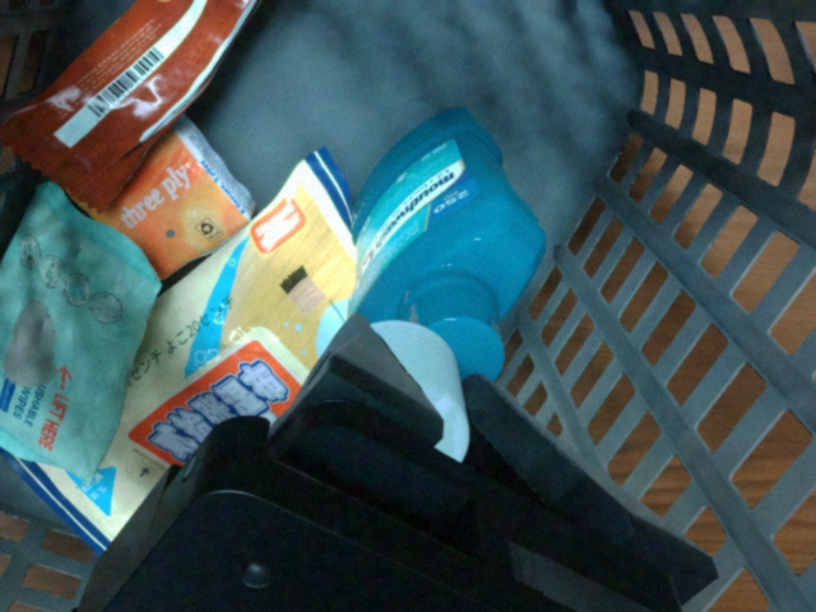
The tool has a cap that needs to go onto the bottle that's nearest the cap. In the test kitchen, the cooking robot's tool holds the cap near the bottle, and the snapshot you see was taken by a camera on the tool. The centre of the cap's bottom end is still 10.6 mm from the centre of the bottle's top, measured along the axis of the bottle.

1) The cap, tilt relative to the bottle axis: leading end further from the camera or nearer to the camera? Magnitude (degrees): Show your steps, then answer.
If it were straight, the cap would be seen about 32° from end-on
It's seen about 36° from end-on
Its tail end leans 36 - 32 = 4° further from the camera, so its leading end points nearer to the camera
Answer: nearer, 4°
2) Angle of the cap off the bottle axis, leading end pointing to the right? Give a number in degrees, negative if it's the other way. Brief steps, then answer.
Leading end at (392, 374)
10 mm back along its center line: (393, 398)
If it were straight, that would be at (393, 396)
The difference has a component of 0.4 px to the left
At about 4.14 px/mm, that's 0.4 / 4.14 = 0.1 mm
Its tail end leans asin(0.1 / 10) = 1° that way, so its leading end points to the right
Answer: 1
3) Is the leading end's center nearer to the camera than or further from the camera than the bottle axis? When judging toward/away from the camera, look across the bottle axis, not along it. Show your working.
Leading end at (392, 374), bottle at (457, 361)
Gap along the axis ≈ 10.6 mm
Pushed straight on, it lands at (391, 353)
Its miss has a component of 15.7 px nearer to the camera
Scale that way ≈ 3.25 px/mm
Offset = 15.7 / 3.25 = 4.8 mm
Answer: nearer
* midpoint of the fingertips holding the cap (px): (406, 359)
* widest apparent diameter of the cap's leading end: 131 px
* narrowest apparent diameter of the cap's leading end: 106 px
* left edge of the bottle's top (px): (409, 367)
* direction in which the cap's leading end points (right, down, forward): [-0.04, -0.51, 0.86]
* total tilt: 4°
